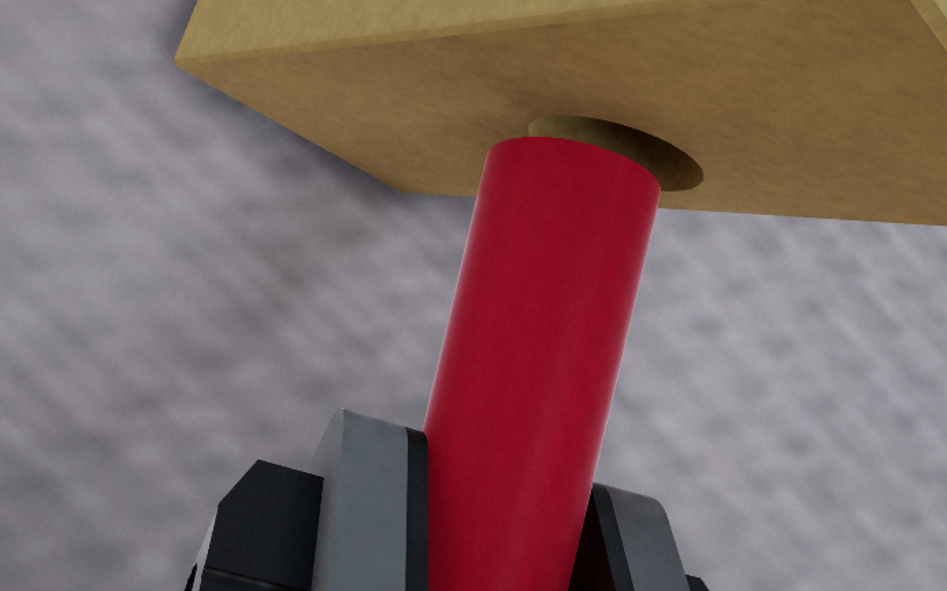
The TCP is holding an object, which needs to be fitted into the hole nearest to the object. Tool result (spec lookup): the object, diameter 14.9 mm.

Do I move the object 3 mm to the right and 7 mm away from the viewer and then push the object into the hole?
Not yet. Tilt the object's tail end 4.4° to the left and 4.8° away from the viewer, pivoting on its leading end. Then make that move, and guide it straight in.
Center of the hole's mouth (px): [614, 155]
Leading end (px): [572, 176]
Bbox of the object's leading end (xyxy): [487, 136, 660, 211]
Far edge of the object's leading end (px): [565, 205]
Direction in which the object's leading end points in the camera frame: [0.24, -0.93, 0.26]
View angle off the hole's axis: 71.5°
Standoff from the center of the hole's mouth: 5 mm
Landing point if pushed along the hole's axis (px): [590, 121]
